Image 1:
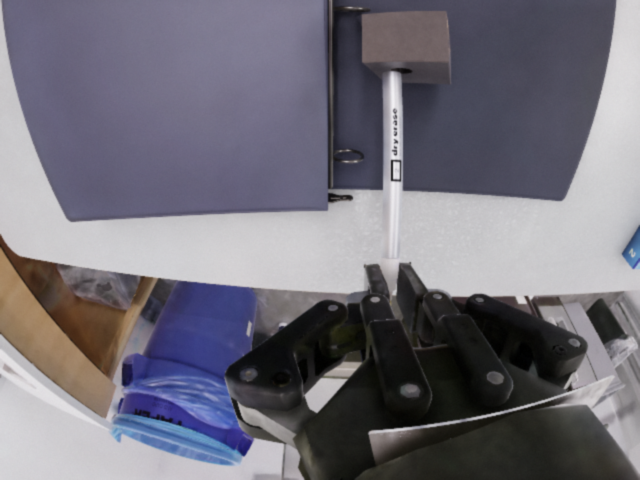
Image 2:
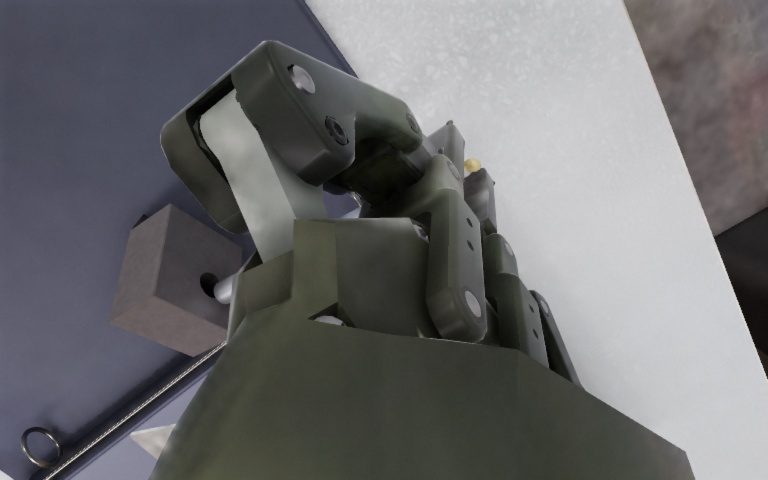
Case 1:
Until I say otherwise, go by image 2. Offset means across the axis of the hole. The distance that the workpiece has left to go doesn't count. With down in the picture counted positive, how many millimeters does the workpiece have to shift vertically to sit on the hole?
-6 mm

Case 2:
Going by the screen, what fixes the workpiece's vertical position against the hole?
Bring it higher

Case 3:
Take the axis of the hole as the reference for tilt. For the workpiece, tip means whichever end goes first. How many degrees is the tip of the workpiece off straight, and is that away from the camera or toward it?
6°, away from the camera

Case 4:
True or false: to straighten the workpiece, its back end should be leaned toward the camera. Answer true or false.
false

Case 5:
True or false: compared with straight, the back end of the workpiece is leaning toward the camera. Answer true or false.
true
